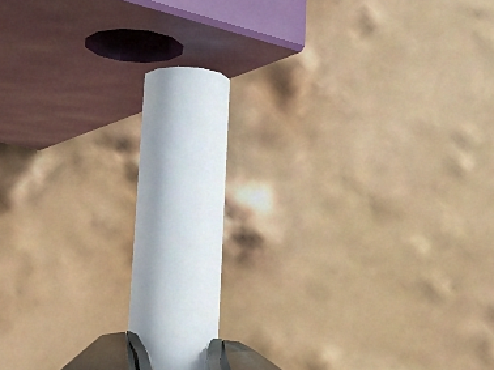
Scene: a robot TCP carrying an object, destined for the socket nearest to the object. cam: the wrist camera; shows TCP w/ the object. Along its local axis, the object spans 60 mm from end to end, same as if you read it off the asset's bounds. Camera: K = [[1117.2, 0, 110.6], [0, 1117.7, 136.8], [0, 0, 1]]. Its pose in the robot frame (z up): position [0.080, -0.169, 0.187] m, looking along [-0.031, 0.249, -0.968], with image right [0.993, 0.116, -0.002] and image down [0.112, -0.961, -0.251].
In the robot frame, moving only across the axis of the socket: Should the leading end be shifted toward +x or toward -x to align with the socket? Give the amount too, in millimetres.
-x, 5.1 mm
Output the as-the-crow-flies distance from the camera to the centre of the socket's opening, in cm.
10.4 cm
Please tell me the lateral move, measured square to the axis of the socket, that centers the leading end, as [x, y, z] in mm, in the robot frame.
[-5.1, -0.2, 0.2]
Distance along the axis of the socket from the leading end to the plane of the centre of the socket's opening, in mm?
2.8 mm
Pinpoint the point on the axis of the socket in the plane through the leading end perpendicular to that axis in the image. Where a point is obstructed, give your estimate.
[131, 75]
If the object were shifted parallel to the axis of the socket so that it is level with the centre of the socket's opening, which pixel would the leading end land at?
[188, 51]
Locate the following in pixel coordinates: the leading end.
[186, 80]
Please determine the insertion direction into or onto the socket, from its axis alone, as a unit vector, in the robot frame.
[-0.04, 1.00, 0.00]
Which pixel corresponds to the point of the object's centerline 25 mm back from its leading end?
[171, 355]
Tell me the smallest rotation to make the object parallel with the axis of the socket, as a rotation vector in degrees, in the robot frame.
[0, 0, 0]
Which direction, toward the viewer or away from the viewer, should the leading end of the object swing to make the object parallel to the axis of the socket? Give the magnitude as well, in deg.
0.0°
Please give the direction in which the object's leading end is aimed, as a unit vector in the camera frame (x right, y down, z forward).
[0.07, -0.97, 0.25]
